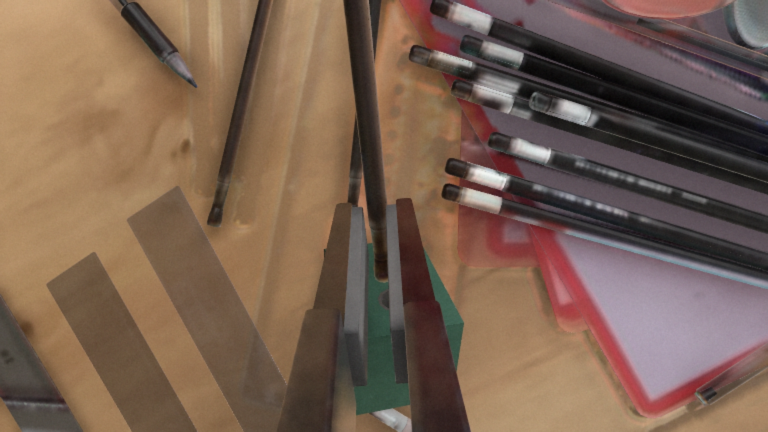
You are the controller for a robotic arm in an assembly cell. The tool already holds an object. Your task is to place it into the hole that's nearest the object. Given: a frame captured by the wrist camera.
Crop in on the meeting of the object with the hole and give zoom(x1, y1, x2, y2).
zoom(270, 190, 480, 400)
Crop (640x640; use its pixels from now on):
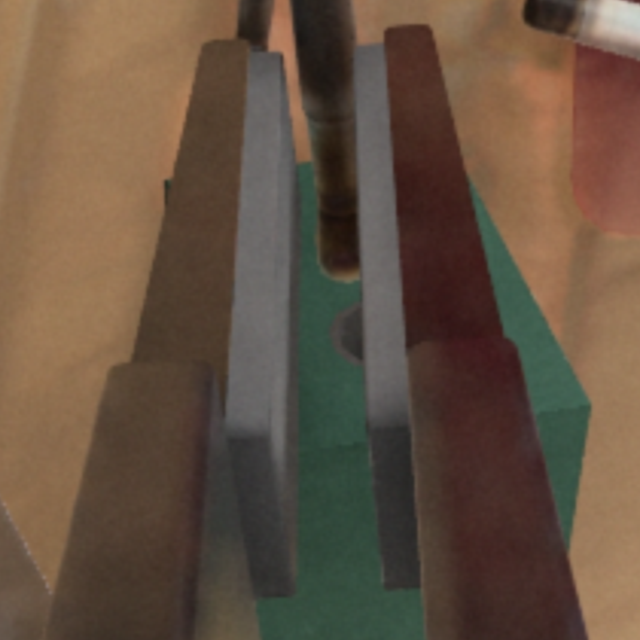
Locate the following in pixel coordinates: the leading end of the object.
(348, 262)
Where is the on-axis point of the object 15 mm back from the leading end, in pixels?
(336, 140)
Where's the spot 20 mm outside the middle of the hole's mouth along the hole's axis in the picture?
(390, 183)
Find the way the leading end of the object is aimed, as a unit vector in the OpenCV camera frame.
[0.08, 0.83, 0.55]
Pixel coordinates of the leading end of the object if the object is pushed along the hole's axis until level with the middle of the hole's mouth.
(343, 372)
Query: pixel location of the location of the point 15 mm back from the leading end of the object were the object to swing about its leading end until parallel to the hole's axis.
(353, 137)
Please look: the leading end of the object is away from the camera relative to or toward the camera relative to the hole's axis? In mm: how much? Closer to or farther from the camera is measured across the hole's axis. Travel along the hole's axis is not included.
toward, 6.3 mm
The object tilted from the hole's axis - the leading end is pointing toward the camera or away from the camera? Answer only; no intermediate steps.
away
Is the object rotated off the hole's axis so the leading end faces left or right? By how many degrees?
right, 6°
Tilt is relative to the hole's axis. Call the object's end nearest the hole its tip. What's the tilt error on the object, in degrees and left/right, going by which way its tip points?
6° right
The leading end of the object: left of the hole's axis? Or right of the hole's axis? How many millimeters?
left, 3.8 mm
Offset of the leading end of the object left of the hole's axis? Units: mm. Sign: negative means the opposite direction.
3.8
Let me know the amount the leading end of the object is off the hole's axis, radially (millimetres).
7.4 mm
